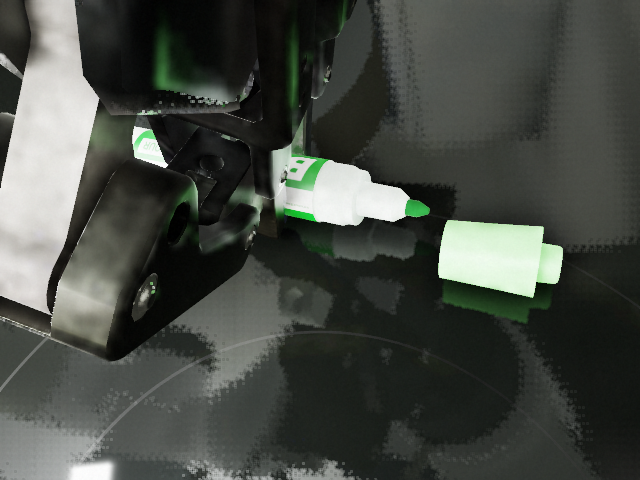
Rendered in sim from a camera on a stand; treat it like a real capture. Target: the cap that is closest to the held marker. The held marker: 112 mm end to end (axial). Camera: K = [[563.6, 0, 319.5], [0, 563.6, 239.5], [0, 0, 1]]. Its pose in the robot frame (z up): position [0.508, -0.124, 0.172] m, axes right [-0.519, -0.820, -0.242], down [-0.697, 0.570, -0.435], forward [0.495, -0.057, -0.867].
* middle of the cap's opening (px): [444, 248]
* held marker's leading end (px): [429, 211]
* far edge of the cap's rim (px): [447, 248]
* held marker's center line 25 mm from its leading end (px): [342, 194]
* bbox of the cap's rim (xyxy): [439, 223, 448, 274]
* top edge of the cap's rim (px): [447, 222]
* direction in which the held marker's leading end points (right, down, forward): [0.91, 0.21, -0.36]
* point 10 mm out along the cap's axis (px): [406, 243]
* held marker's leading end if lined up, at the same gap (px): [423, 245]
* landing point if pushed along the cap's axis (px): [449, 213]
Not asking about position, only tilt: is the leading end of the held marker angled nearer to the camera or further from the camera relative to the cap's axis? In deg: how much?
nearer, 2°
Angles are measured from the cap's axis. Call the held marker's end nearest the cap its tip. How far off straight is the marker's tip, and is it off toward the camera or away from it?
2°, toward the camera
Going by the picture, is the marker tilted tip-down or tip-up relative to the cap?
tip-down
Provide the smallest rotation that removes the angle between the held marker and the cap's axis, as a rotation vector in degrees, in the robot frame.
[0, 0, 5]
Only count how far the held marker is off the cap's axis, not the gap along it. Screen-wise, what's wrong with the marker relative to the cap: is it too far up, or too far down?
It's too far up on the screen.
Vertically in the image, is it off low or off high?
High
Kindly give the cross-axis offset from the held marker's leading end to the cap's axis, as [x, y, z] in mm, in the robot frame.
[-5.9, 6.6, -3.1]
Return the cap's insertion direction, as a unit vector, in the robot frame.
[-0.74, -0.67, 0.00]
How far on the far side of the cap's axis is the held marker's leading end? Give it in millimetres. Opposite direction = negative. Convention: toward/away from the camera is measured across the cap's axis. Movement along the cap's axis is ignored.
1.1
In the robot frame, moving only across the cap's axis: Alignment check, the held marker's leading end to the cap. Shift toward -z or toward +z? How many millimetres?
-z, 3.1 mm
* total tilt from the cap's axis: 5°
